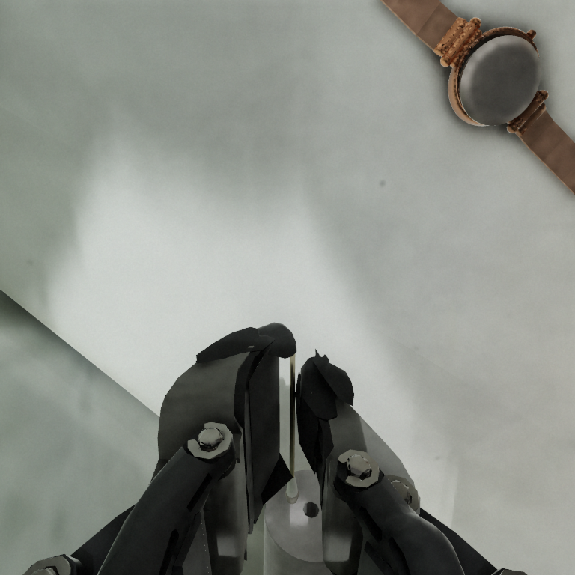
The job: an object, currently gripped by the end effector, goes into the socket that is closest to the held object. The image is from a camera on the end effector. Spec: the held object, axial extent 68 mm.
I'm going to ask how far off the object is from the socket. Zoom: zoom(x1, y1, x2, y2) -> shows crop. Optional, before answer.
zoom(240, 420, 350, 530)
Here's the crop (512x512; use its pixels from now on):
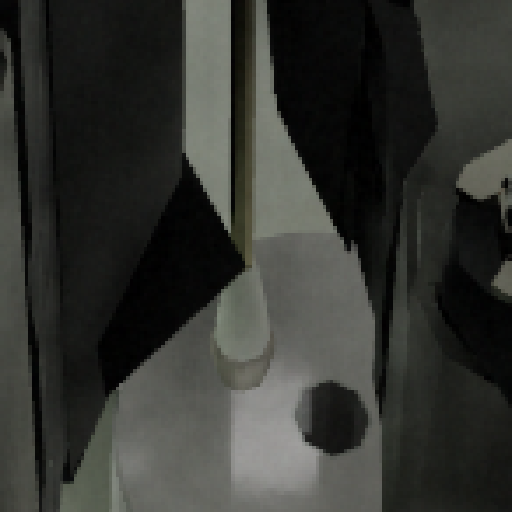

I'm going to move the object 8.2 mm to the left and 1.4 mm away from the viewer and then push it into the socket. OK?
Not yet. That move goes the wrong way. Swing the object's rear end 3 degrees to the right and 5 degrees toward the viewer, pivoting on its leading end. Shift the object 8.2 mm to the right and 1.4 mm away from the viewer. Then slide it straight in.

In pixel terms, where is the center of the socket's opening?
[331, 417]

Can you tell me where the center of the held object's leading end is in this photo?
[242, 381]

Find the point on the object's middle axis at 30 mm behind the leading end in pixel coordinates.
[243, 94]

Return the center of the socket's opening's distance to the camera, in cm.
16.6 cm

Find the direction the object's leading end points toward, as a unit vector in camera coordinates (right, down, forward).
[0.00, 0.97, 0.24]

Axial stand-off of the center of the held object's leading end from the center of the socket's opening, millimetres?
4.9 mm

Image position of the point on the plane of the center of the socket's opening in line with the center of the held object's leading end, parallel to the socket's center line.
[239, 419]

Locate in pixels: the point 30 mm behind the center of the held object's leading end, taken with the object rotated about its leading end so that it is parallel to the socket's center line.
[256, 120]
